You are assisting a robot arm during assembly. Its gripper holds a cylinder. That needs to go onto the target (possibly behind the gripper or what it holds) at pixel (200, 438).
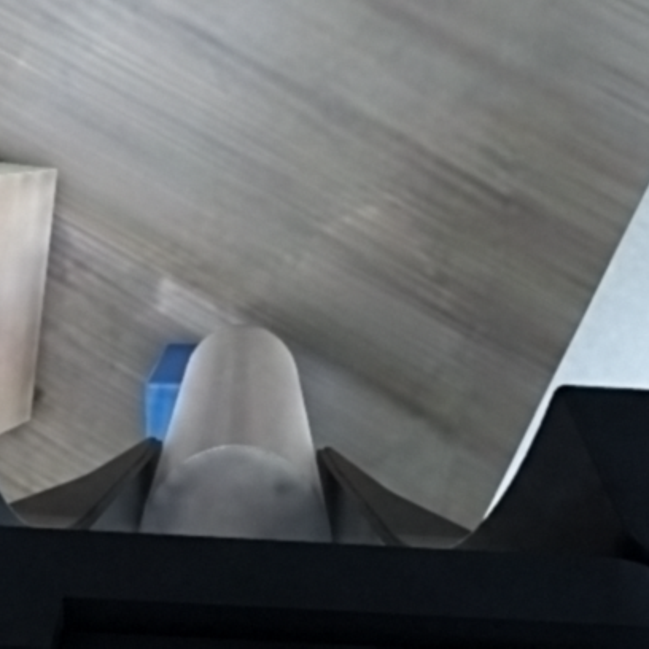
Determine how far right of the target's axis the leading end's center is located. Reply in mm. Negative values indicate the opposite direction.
6.6
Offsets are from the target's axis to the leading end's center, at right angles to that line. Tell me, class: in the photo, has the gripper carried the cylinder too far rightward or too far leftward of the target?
It has carried it too far rightward.
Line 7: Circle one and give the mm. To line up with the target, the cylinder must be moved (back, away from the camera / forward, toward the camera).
Back, away from the camera, 18.8 mm
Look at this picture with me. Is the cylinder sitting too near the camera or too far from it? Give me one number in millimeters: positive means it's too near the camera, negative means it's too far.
+18.8 mm
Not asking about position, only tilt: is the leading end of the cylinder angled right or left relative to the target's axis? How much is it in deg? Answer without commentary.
Left, 3 degrees
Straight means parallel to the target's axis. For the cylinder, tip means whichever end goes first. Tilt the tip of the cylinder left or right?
Right
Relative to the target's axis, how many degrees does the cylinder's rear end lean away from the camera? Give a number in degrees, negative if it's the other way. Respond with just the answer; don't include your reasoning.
-8
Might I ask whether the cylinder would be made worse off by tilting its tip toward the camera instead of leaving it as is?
No
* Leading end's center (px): [241, 382]
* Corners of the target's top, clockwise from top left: [144, 382], [255, 383], [256, 495], [145, 493]
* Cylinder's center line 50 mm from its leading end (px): [238, 454]
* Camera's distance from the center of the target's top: 23.9 cm
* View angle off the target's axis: 26 degrees
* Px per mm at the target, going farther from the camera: 3.8
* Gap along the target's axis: 4.7 mm
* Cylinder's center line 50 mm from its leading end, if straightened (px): [218, 485]
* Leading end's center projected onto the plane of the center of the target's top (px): [242, 375]
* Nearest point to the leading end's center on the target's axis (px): [198, 447]
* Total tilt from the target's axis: 8 degrees
